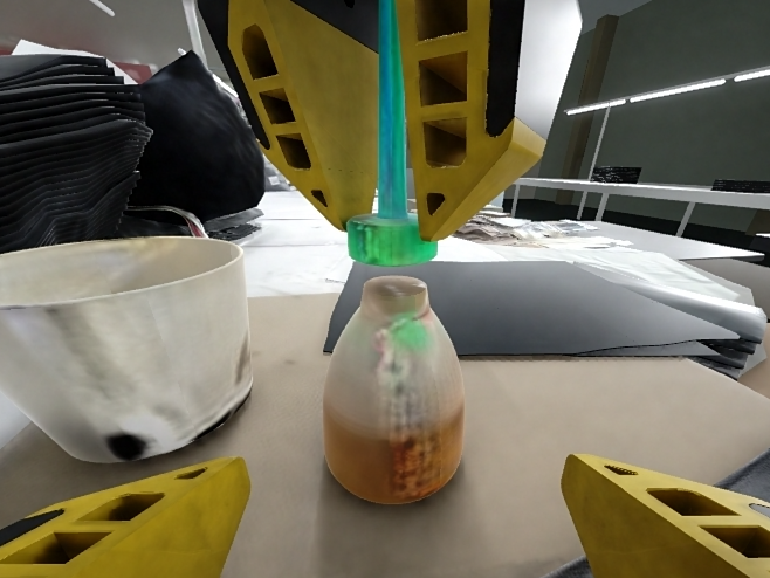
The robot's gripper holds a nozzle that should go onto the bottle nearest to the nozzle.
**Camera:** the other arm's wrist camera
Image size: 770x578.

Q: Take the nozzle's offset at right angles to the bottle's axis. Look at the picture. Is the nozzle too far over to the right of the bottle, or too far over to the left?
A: left

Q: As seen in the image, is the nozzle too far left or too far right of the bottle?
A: Too far left

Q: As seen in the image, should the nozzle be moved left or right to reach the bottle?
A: Right
